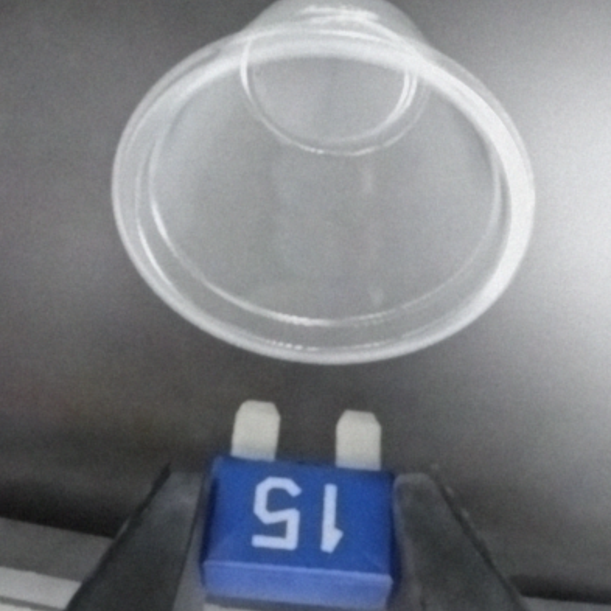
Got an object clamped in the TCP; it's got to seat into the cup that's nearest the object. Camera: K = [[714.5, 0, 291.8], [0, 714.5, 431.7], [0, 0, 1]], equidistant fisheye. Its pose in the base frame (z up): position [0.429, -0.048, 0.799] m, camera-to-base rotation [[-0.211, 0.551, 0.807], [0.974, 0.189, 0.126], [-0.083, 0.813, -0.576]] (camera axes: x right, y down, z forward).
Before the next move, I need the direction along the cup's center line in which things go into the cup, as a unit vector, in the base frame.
[0.00, 0.00, -1.00]

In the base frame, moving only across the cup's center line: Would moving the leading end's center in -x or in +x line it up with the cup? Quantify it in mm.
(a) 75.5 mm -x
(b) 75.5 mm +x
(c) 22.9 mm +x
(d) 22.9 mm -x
d

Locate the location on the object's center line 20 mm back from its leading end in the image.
[298, 557]

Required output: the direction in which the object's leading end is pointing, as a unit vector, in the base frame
[0.00, -0.01, -1.00]

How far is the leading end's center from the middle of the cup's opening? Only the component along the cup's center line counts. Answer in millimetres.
5.2 mm

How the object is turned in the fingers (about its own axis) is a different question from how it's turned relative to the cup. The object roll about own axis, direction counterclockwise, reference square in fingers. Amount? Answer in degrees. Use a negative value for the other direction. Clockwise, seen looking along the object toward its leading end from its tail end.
-3

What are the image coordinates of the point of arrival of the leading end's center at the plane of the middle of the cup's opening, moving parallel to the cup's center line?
[312, 374]

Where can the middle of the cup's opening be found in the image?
[321, 226]

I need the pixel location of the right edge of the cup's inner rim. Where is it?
[502, 246]

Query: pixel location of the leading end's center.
[309, 407]

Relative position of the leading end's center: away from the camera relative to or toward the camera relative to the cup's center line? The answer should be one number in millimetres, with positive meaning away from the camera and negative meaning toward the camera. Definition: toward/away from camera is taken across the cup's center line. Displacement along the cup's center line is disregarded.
+23.3

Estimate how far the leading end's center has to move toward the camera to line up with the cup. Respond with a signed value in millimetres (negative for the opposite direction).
+23.3
